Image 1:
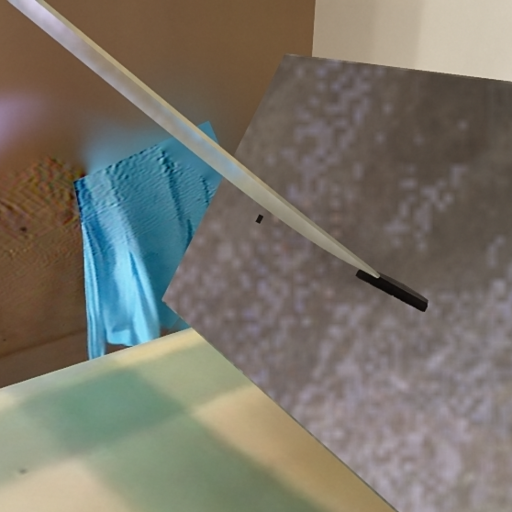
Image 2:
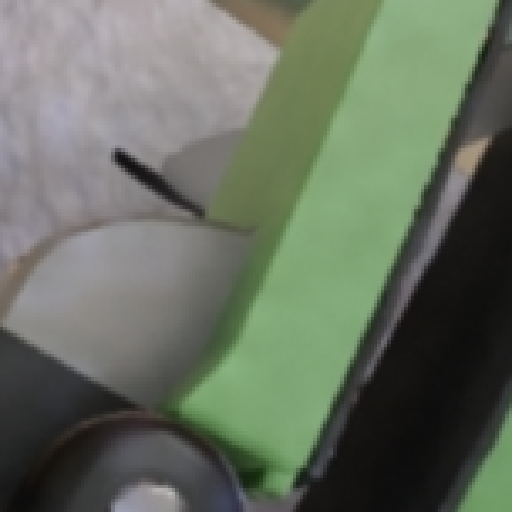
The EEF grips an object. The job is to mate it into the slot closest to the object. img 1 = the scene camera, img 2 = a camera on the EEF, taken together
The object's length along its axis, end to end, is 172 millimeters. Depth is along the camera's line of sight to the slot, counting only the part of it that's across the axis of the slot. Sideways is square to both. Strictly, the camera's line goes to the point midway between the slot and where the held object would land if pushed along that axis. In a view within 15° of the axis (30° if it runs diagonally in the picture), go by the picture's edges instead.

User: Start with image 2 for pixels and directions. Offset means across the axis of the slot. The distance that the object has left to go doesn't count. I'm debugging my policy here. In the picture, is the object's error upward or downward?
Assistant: Downward

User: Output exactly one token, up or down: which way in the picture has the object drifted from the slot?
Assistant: down

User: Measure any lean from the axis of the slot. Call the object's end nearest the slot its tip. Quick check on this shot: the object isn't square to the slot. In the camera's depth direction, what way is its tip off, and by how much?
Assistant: Away from the camera, 5°

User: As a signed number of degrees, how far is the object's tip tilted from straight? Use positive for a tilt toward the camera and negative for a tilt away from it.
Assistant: -5°

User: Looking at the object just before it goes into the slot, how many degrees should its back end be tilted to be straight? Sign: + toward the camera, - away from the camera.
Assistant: -5°

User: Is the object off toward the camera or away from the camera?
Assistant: away from the camera

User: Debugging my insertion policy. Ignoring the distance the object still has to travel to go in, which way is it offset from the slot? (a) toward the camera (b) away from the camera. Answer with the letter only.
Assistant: b
